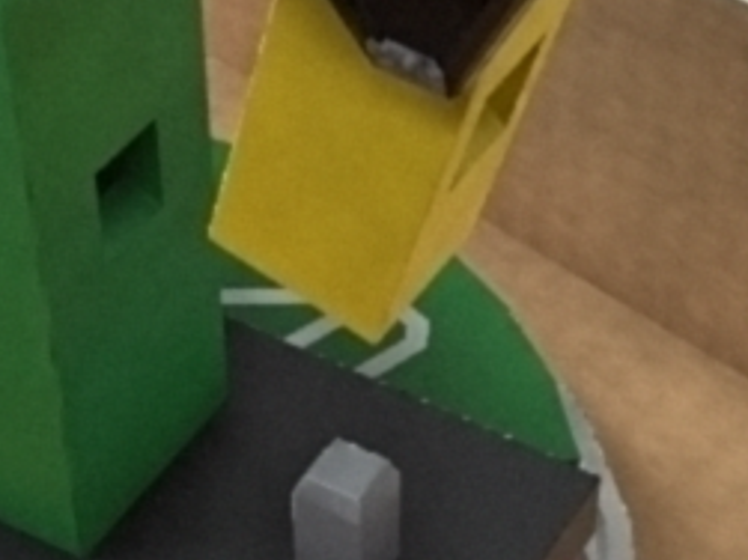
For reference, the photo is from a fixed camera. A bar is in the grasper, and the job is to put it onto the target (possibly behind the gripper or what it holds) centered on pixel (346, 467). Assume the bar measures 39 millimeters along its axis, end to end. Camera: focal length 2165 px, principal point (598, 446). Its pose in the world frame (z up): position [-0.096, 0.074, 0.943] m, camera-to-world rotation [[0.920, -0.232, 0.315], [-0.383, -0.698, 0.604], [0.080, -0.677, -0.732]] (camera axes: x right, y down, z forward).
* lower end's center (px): (342, 236)
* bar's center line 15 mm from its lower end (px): (393, 91)
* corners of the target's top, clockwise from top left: (334, 431), (396, 458), (359, 504), (296, 476)
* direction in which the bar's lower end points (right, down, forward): [-0.32, 0.56, 0.77]
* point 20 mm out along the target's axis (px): (345, 284)
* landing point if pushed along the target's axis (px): (344, 474)
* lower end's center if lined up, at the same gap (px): (344, 228)
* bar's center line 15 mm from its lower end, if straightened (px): (340, 65)
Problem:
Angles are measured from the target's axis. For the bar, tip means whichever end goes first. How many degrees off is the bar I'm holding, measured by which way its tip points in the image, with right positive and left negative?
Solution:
-13°
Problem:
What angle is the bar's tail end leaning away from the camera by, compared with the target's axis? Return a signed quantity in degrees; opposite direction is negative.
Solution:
-8
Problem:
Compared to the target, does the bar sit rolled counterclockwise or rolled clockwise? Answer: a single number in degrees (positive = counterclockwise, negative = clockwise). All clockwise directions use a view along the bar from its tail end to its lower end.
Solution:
0
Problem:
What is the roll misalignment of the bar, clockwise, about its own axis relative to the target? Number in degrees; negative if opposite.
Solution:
0
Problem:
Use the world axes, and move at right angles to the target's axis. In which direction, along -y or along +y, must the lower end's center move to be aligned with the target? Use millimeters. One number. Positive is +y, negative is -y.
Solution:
1
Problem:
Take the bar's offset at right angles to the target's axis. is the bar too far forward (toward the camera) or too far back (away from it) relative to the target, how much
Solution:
too far forward, 1 mm
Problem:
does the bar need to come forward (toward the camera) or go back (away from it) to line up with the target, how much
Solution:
back, 1 mm
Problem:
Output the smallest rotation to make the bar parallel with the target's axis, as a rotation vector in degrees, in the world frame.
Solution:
[-11, -10, 0]
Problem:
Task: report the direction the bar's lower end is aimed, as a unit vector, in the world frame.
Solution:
[-0.18, 0.19, -0.96]
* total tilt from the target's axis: 15 deg
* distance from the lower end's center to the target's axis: 1 mm
